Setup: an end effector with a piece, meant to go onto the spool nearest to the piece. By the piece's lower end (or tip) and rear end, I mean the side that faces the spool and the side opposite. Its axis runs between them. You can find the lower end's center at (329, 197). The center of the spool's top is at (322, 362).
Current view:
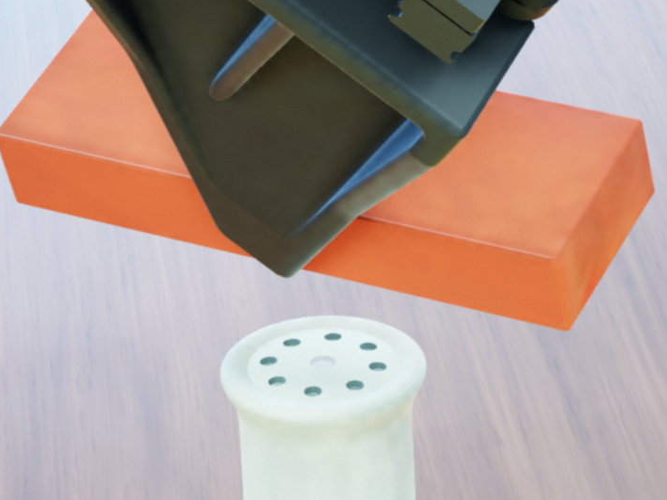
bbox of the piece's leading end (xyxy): [14, 74, 657, 334]
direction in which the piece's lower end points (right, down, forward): [0.18, 0.73, 0.66]

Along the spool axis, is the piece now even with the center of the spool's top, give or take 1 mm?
no
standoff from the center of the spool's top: 29 mm
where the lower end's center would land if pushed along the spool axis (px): (338, 378)

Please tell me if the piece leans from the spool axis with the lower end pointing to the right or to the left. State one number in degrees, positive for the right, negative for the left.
+9

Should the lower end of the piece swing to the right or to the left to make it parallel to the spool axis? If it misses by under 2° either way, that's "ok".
left

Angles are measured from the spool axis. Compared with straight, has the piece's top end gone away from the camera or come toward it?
Toward

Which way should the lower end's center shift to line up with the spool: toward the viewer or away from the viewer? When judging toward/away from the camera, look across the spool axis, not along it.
away

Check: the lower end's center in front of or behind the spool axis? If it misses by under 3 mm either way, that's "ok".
in front
